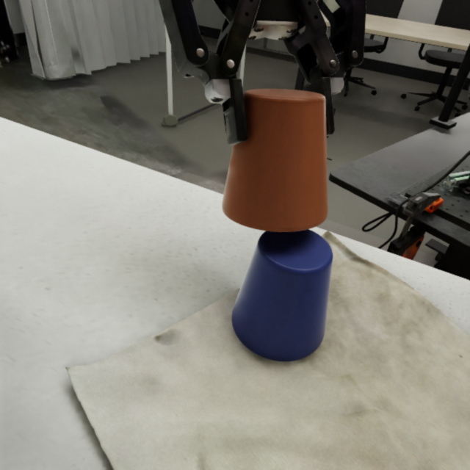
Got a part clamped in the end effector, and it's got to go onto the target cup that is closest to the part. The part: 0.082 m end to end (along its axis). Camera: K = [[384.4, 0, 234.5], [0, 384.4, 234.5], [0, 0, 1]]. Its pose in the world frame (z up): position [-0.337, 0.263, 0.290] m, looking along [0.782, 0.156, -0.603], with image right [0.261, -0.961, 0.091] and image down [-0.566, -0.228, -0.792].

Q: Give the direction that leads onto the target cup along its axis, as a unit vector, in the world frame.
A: [0.00, 0.00, -1.00]

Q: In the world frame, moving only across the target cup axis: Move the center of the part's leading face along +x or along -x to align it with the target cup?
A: -x

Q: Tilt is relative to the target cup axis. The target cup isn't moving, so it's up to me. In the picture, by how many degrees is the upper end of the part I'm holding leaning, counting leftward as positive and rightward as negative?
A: 5.4°

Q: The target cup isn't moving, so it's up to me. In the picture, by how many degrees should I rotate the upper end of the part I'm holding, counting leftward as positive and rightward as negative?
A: -5.4°

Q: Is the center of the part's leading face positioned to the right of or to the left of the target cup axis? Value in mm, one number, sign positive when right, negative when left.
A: -20.8

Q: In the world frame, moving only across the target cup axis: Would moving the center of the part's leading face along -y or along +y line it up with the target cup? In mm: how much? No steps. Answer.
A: -y, 21.8 mm

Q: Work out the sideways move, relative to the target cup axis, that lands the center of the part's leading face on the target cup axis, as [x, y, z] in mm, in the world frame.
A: [-22.3, -21.8, 0.0]

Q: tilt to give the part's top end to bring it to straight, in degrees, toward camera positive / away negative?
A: +9.8°

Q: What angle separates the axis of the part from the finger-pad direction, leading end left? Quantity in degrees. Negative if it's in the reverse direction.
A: 0.7

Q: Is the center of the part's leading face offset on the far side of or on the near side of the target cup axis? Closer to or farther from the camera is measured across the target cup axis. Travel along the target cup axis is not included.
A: Far side
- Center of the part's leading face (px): [274, 209]
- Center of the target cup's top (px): [295, 245]
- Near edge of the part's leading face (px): [266, 231]
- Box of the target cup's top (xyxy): [259, 224, 332, 270]
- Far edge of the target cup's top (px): [299, 225]
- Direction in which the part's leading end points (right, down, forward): [-0.03, 0.89, 0.45]
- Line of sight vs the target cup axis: 52.9 deg
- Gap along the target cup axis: 11.7 mm
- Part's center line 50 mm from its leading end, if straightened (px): [285, 147]
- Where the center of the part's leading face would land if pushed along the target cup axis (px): [271, 222]
